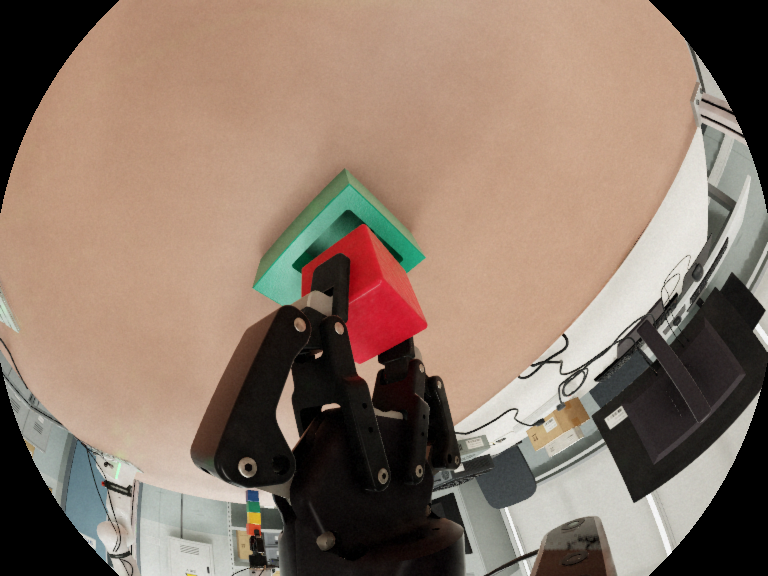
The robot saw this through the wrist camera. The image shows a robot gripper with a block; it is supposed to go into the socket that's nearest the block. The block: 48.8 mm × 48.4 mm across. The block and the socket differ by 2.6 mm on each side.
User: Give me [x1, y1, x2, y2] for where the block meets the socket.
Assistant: [220, 130, 460, 370]
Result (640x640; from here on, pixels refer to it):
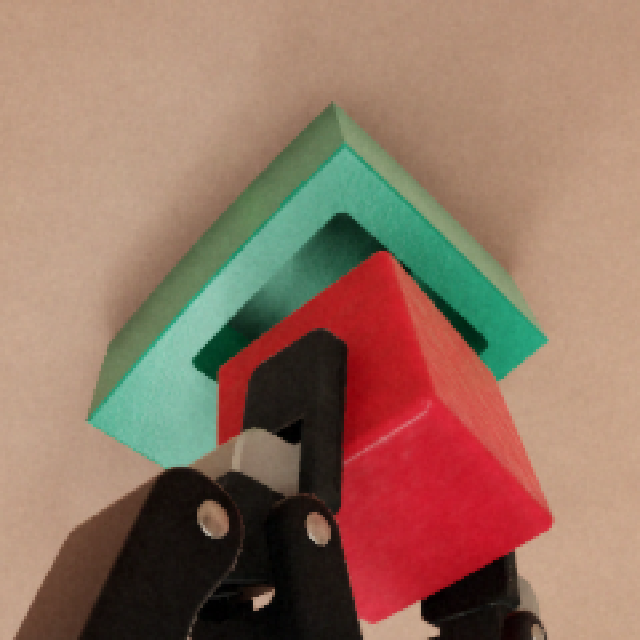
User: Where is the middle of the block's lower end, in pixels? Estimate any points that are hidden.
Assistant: x=360, y=370
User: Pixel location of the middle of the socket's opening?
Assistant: x=342, y=352
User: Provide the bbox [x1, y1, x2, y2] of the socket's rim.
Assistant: [187, 207, 492, 466]
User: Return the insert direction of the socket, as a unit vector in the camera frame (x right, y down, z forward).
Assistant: [-0.20, -0.63, 0.75]
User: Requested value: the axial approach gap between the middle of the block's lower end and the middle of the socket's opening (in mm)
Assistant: 8 mm
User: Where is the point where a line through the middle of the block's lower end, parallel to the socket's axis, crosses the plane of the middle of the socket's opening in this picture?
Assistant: x=356, y=351
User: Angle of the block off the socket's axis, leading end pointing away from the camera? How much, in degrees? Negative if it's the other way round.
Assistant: -3.8
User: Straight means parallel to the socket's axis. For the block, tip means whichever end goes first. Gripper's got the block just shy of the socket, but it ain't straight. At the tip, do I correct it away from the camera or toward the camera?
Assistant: Away
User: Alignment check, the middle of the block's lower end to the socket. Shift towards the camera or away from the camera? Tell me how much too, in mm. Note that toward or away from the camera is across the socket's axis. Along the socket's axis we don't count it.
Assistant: 0 mm
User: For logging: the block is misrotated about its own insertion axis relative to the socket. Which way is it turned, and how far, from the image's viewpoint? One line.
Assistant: clockwise 7.5 degrees
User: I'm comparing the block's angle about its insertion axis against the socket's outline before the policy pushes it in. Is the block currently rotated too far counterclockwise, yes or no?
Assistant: No.
